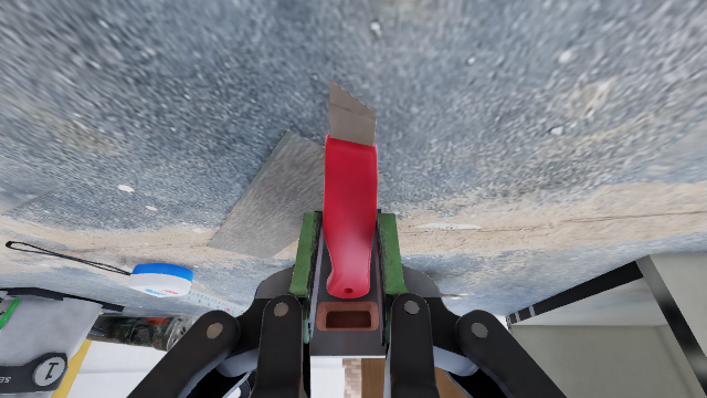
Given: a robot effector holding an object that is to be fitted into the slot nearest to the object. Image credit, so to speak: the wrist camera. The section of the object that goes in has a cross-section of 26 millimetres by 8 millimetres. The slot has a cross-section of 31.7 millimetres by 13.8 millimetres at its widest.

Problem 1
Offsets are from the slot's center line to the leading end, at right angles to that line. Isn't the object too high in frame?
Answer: Yes
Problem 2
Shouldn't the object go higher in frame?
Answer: No
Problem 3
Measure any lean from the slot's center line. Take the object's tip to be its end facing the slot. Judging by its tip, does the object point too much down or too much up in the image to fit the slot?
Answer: down
